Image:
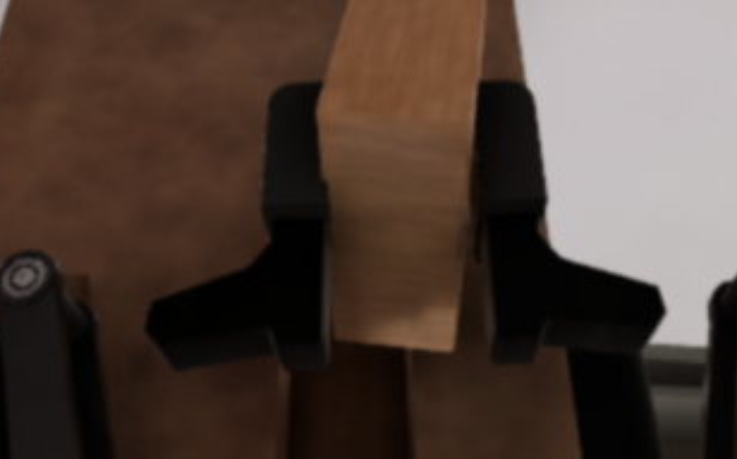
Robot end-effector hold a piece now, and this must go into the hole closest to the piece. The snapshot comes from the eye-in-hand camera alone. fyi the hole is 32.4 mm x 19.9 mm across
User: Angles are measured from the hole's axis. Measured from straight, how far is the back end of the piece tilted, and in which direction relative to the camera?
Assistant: 11°, away from the camera

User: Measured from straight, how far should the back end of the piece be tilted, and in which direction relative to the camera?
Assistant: 11°, toward the camera

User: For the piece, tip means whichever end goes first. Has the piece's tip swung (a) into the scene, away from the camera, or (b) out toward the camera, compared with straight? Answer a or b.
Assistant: b

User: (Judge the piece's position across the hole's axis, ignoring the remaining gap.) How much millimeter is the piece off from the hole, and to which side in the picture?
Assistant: 9.2 mm to the right

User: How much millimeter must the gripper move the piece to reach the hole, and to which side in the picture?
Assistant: 9.2 mm to the left

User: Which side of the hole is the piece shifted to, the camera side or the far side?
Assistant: The far side, 12.0 mm.

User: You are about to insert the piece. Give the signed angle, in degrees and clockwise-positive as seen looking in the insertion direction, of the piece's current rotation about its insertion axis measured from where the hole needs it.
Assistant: +10°

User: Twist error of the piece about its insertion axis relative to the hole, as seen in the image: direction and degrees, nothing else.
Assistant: clockwise 10°

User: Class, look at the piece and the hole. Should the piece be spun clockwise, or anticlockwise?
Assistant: anticlockwise

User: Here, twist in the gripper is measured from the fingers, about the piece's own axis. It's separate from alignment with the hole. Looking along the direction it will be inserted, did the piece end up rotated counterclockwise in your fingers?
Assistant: No
